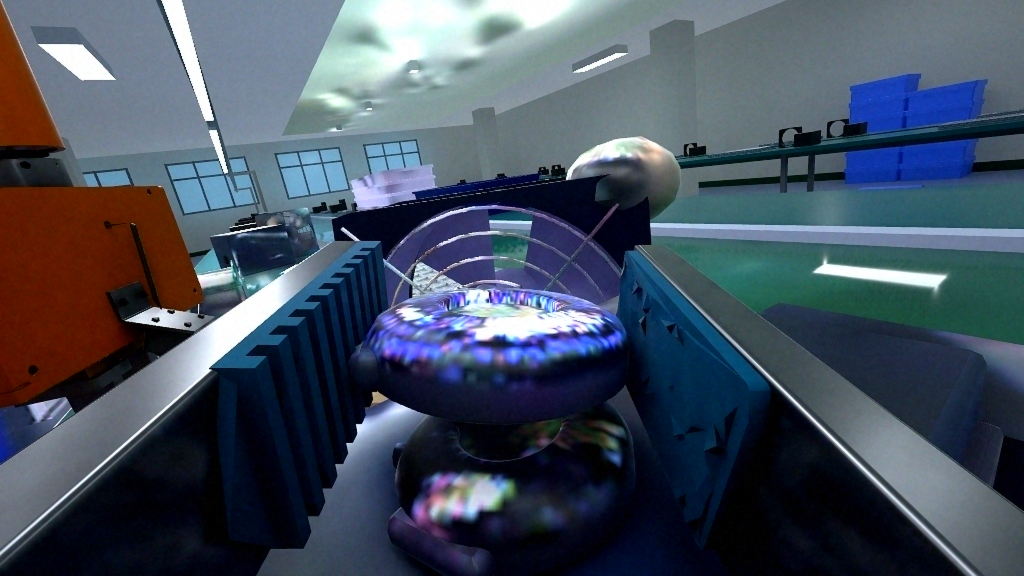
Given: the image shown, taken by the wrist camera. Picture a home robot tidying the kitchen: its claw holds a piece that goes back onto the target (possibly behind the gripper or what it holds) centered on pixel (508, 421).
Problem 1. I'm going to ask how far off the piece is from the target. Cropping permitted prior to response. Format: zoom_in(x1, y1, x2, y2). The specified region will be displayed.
zoom_in(310, 216, 670, 576)
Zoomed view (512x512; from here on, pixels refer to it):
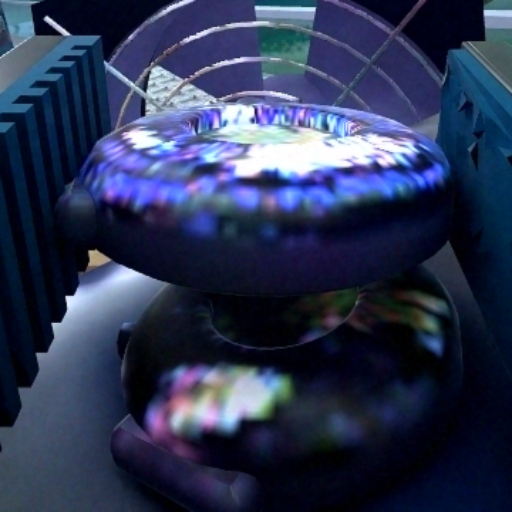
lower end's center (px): [268, 214]
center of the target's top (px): [282, 292]
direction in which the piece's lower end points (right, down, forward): [-0.02, 0.98, 0.18]
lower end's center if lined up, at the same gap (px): [268, 213]
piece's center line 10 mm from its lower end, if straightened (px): [255, 141]
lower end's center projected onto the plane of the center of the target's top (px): [283, 294]
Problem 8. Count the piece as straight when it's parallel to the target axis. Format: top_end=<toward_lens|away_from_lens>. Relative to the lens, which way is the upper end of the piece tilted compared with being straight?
top_end=away_from_lens
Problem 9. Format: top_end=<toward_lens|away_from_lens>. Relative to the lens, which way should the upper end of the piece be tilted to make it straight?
top_end=toward_lens
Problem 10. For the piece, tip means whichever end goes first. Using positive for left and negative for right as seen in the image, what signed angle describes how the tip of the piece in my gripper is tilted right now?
11°
